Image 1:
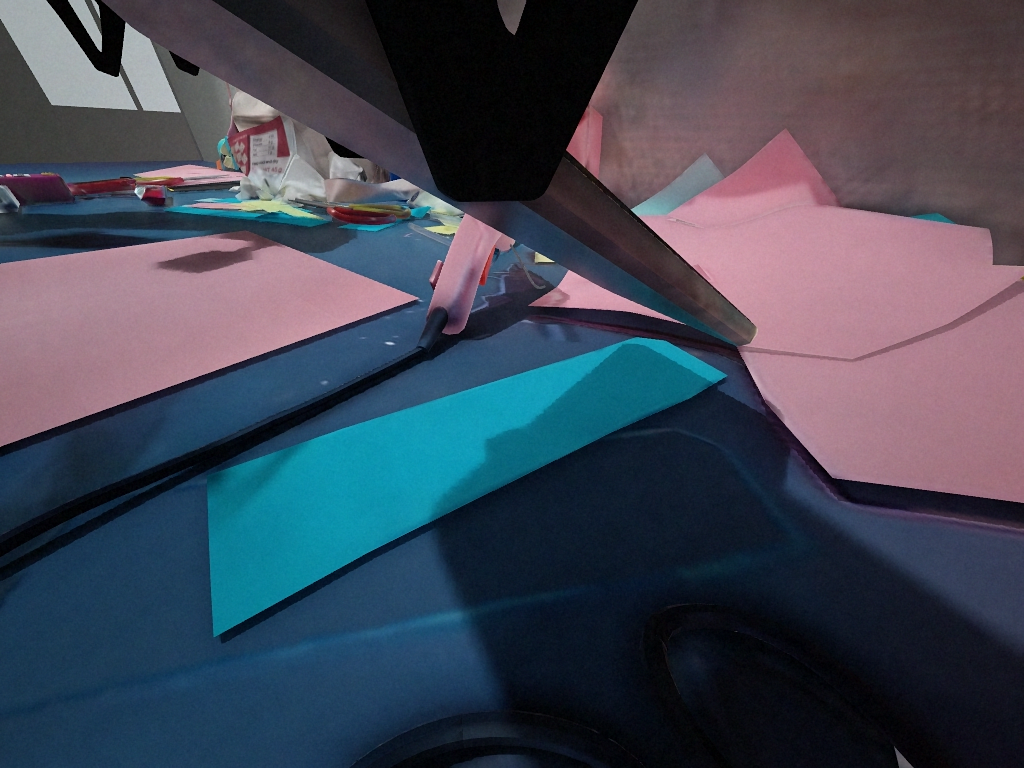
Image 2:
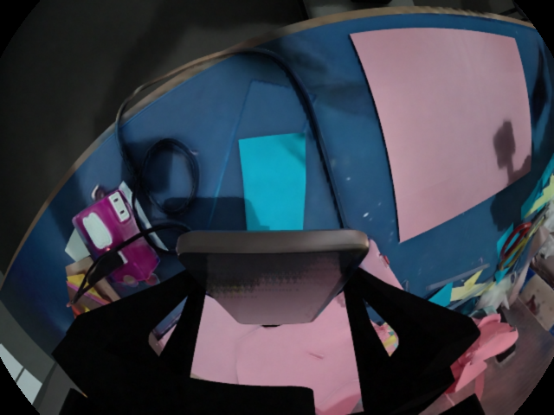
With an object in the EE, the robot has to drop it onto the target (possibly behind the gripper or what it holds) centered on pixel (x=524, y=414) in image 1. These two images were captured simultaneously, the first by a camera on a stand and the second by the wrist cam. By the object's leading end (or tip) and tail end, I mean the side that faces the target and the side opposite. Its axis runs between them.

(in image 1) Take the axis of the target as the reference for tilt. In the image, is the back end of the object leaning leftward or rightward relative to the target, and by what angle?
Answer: Rightward, 22.0°
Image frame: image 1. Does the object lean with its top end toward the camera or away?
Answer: away
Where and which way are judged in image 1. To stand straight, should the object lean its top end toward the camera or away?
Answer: toward
